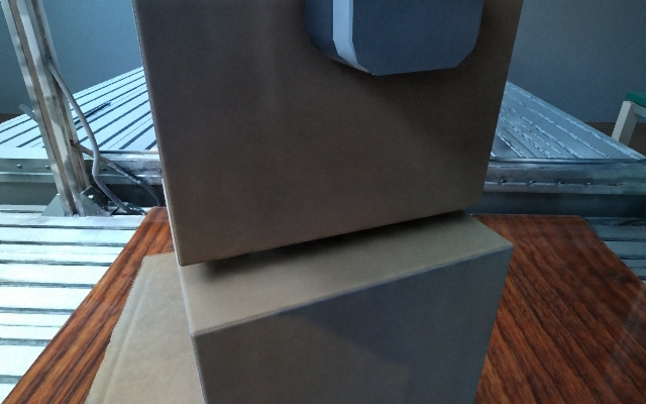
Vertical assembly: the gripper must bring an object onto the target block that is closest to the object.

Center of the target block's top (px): (312, 205)
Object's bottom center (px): (297, 173)
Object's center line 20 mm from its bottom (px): (297, 89)
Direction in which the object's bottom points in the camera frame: [-0.02, 0.89, 0.46]
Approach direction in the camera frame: [0.00, 0.89, 0.47]

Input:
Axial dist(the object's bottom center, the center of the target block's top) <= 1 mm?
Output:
No
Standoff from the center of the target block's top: 3.3 mm
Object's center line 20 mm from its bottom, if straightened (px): (295, 89)
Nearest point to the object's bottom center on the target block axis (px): (312, 192)

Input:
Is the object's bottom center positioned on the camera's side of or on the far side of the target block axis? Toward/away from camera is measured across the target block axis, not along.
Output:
Far side

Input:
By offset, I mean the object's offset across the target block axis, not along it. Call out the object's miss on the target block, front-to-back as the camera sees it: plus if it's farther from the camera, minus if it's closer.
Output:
+10.5 mm

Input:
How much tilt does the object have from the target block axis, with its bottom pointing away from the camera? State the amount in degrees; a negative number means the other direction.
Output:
0

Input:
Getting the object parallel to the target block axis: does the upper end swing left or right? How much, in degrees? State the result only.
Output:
1° left

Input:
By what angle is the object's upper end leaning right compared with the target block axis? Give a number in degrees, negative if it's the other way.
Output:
1
